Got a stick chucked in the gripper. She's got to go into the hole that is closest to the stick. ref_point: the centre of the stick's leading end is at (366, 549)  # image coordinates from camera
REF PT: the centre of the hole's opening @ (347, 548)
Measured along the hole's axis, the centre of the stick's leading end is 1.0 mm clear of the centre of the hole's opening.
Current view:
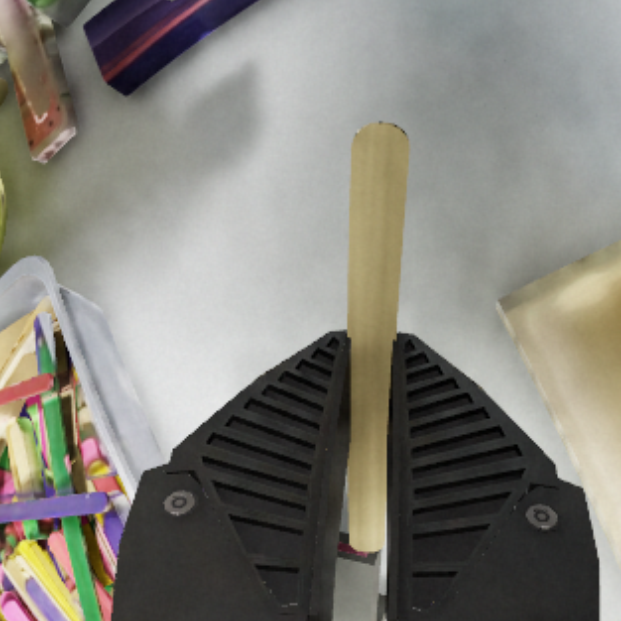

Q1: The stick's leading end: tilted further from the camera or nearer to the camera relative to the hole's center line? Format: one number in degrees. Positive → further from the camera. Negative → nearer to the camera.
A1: +4
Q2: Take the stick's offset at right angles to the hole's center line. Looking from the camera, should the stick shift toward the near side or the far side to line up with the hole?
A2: Far side
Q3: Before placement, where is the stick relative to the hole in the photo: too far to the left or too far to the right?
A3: It's too far to the right.
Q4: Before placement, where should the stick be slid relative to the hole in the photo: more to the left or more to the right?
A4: It should be slid more to the left.
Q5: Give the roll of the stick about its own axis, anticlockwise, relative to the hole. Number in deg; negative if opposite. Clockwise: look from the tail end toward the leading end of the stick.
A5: +12
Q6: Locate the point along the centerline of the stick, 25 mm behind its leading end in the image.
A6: (367, 487)
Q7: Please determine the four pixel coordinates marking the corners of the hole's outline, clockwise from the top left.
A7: (330, 540), (366, 549), (364, 555), (327, 547)
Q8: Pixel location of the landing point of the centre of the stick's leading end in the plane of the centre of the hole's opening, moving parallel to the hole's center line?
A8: (366, 552)
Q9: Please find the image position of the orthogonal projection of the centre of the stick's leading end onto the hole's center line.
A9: (347, 545)
